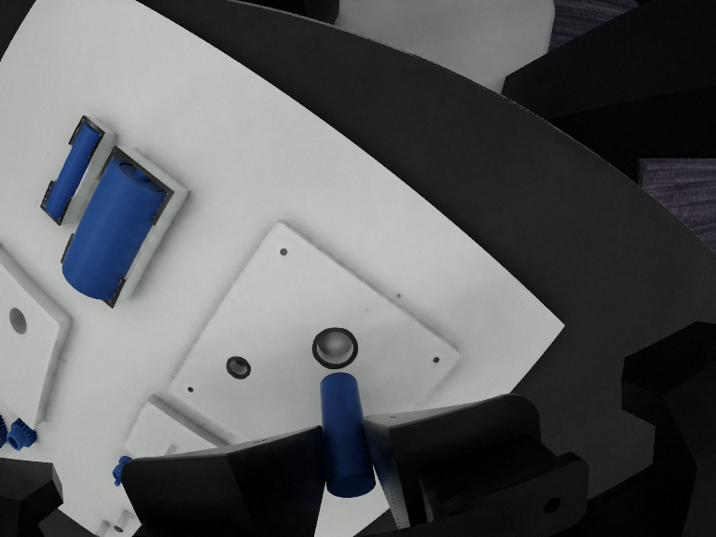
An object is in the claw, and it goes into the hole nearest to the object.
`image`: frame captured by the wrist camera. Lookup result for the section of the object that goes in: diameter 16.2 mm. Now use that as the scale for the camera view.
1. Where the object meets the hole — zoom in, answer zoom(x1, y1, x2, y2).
zoom(160, 240, 430, 510)
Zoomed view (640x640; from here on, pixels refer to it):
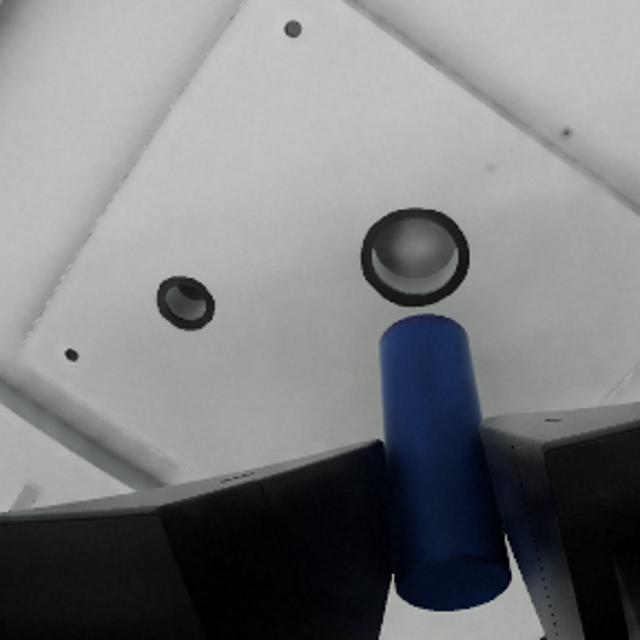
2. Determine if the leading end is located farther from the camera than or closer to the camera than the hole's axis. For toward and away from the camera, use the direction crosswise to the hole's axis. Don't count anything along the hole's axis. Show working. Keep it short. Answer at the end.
Leading end at (423,344), hole at (415,257)
Gap along the axis ≈ 24.1 mm
Pushed straight in, it lands at (421,284)
Its miss has a component of 26.8 px farther from the camera
Scale that way ≈ 4.43 px/mm
Offset = 26.8 / 4.43 = 6.0 mm
So: Farther
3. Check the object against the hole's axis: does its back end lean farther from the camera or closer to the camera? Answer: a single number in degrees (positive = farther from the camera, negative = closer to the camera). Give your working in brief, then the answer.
Leading end at (423,344)
30 mm back along its center line: (440,478)
If it were straight, that would be at (427,446)
The difference has a component of 36.2 px farther from the camera
At about 5.04 px/mm, that's 36.2 / 5.04 = 7.2 mm
Its back end leans asin(7.2 / 30) = 14° that way, so its leading end points closer to the camera
So: 14
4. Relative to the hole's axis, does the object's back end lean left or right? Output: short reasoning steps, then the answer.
Leading end at (423,344)
30 mm back along its center line: (440,478)
If it were straight, that would be at (427,446)
The difference has a component of 12.2 px right
At about 6.71 px/mm, that's 12.2 / 6.71 = 1.8 mm
Its back end leans asin(1.8 / 30) = 3° that way, so its leading end points left
So: Right
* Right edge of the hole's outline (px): (458,256)
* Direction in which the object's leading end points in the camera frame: [-0.12, -0.45, 0.89]
